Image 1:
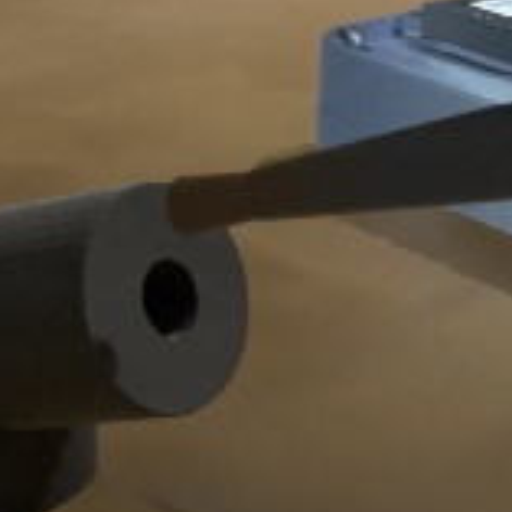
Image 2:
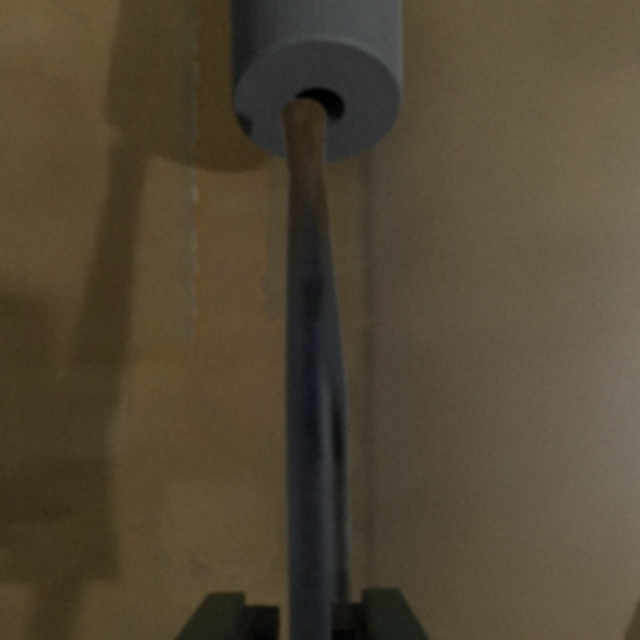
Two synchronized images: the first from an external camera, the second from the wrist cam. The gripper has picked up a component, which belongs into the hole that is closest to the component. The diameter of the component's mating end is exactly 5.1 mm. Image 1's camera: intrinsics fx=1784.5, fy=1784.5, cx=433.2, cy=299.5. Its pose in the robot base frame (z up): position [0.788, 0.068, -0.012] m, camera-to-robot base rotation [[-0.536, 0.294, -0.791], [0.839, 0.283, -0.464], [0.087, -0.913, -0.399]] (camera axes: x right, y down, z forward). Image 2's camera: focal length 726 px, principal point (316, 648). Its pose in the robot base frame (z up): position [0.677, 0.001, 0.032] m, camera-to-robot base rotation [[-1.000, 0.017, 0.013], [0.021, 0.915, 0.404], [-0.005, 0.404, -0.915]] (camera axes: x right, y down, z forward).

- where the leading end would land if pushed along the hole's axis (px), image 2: (302, 58)
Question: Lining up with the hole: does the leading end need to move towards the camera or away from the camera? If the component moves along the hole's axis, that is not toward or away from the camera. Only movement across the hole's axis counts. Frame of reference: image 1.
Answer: away
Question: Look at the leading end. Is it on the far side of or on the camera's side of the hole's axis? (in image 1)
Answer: camera's side
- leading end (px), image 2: (303, 115)
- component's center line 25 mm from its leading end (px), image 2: (309, 340)
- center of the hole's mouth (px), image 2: (317, 108)
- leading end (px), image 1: (187, 206)
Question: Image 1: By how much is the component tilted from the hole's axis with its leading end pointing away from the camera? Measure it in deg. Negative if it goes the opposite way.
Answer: -1
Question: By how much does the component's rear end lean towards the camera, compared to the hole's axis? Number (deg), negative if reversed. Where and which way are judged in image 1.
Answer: -1
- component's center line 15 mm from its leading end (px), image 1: (327, 183)
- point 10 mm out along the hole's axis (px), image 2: (318, 191)
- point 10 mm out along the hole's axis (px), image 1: (256, 286)
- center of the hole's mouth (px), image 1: (170, 298)
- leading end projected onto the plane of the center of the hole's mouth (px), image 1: (133, 216)
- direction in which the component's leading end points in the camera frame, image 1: [-0.81, 0.09, 0.57]
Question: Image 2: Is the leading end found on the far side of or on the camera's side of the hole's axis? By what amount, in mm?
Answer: 8 mm to the camera's side
